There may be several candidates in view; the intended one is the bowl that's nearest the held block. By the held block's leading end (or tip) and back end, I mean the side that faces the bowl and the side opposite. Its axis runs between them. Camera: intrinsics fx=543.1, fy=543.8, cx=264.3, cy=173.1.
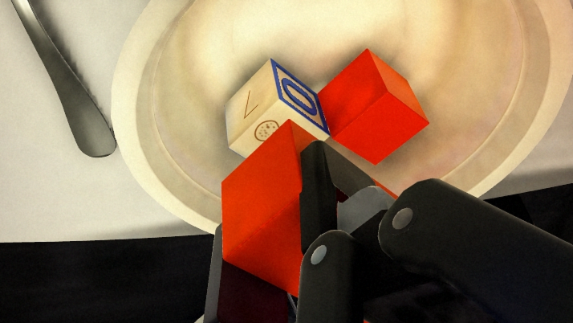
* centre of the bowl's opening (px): (341, 128)
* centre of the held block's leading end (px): (326, 198)
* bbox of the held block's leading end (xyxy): [220, 117, 423, 262]
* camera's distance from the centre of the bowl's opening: 19.2 cm
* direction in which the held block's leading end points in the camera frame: [-0.07, -0.65, 0.76]
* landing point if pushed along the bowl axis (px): (311, 120)
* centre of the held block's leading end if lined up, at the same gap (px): (359, 206)

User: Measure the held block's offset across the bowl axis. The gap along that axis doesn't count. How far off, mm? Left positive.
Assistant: 9.3 mm

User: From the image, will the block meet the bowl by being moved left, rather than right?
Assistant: No

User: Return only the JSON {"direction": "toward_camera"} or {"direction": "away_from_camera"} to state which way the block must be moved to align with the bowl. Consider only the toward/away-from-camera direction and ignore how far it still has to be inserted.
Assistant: {"direction": "away_from_camera"}

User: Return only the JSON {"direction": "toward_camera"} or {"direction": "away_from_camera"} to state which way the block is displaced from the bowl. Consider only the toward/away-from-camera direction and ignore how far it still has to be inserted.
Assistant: {"direction": "toward_camera"}

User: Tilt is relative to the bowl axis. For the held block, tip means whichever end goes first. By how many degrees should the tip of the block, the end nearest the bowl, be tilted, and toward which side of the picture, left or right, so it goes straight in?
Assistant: 2° to the right

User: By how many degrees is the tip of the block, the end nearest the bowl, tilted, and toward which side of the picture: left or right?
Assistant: 2° to the left

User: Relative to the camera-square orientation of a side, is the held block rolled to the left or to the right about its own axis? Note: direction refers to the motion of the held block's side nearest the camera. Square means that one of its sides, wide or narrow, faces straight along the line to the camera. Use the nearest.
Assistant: left

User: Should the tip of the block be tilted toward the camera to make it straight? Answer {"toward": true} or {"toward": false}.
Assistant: {"toward": true}
